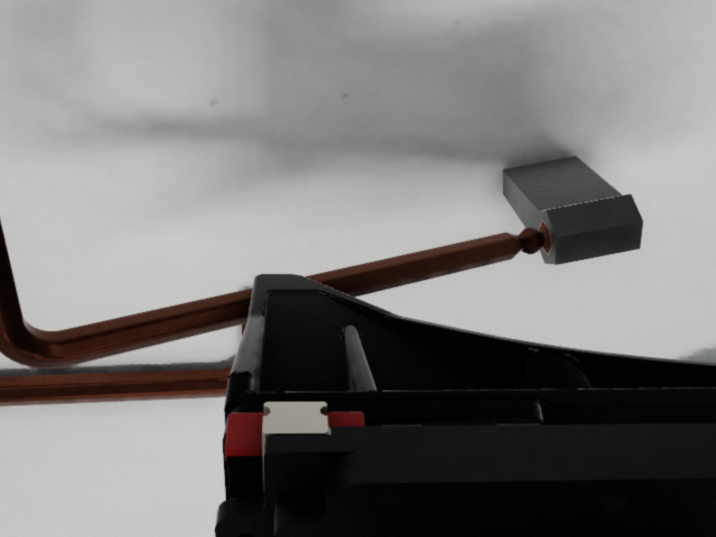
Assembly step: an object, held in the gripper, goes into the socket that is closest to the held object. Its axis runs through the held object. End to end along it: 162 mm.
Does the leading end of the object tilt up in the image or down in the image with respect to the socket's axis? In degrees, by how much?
up, 1°
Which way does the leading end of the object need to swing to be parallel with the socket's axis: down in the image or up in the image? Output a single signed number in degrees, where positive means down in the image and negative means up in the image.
1
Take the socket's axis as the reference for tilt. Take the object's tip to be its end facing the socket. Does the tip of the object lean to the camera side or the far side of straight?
It leans to the far side, by 22°.
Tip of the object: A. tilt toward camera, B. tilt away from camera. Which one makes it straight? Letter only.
A
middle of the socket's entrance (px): x=545, y=237
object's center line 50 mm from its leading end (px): x=408, y=268
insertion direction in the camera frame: [0.98, -0.19, 0.05]
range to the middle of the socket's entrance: 23.9 cm
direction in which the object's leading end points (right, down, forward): [0.89, -0.19, 0.42]
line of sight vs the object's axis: 50°
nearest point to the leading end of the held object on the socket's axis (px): x=540, y=238
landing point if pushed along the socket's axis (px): x=545, y=237
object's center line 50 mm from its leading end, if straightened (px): x=389, y=267
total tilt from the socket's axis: 22°
